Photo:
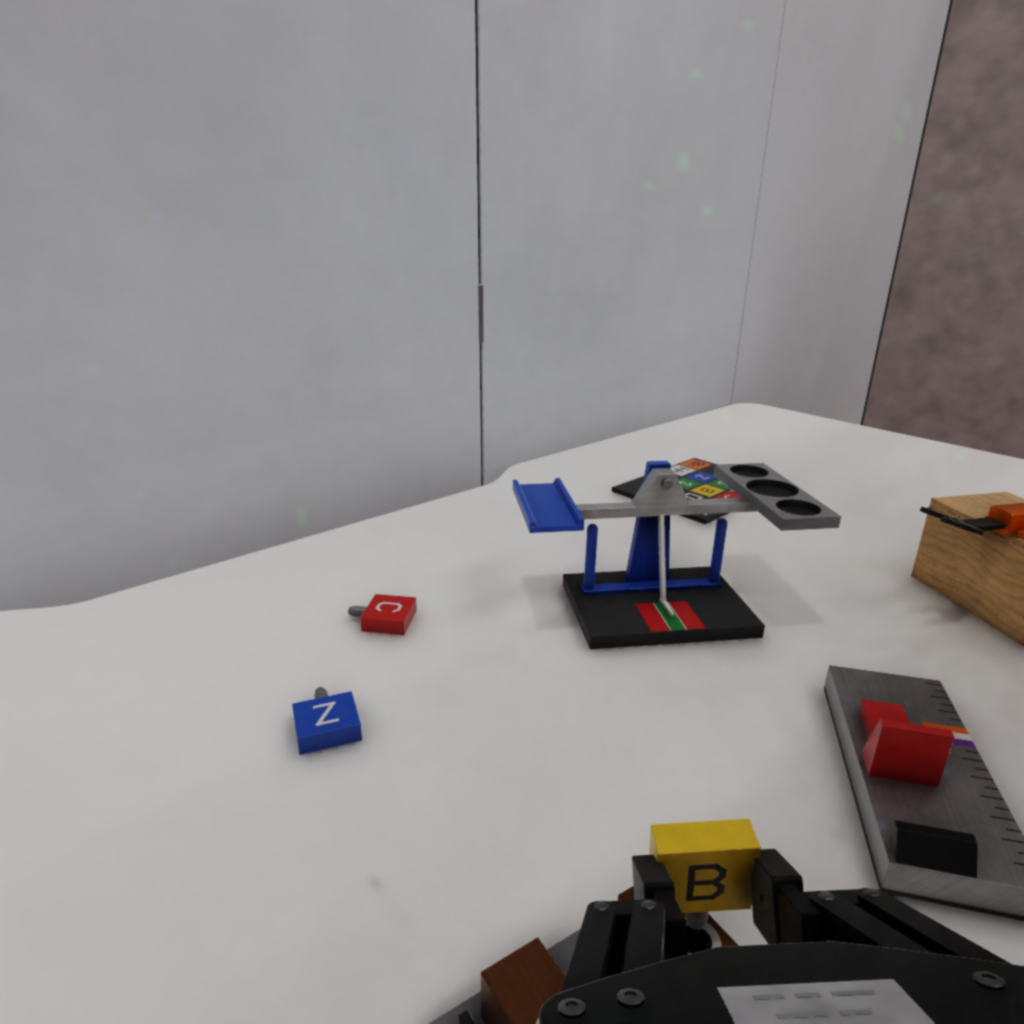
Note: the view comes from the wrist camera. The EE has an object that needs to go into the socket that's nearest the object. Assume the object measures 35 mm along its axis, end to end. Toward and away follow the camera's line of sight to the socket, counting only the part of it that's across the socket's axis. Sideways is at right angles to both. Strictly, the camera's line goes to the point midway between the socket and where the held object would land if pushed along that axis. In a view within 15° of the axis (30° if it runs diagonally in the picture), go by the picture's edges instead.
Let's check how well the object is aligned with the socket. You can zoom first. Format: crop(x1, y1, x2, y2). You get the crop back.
crop(610, 800, 790, 980)
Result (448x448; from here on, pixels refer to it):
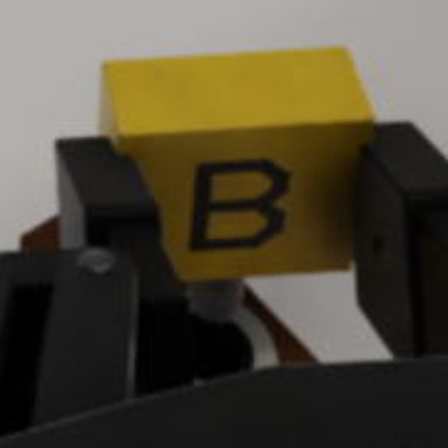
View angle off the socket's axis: 38°
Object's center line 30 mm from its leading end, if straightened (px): [246, 107]
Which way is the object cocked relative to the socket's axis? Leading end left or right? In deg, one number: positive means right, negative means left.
+2
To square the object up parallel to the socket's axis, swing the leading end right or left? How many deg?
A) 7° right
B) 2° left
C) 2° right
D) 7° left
B
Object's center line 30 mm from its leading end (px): [232, 121]
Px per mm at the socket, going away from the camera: 8.1
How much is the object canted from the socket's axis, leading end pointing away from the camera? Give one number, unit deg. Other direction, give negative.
+4
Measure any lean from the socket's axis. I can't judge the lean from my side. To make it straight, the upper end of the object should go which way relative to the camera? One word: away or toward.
away
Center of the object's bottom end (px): [213, 305]
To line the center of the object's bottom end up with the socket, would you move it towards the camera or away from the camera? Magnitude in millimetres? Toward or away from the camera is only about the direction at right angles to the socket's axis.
Towards, 3.5 mm
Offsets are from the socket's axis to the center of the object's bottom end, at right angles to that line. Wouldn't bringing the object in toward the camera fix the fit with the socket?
Yes
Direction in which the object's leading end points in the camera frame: [0.05, 0.90, 0.44]
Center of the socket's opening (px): [212, 348]
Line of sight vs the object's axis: 35°
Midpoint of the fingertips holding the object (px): [236, 218]
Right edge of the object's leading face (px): [237, 313]
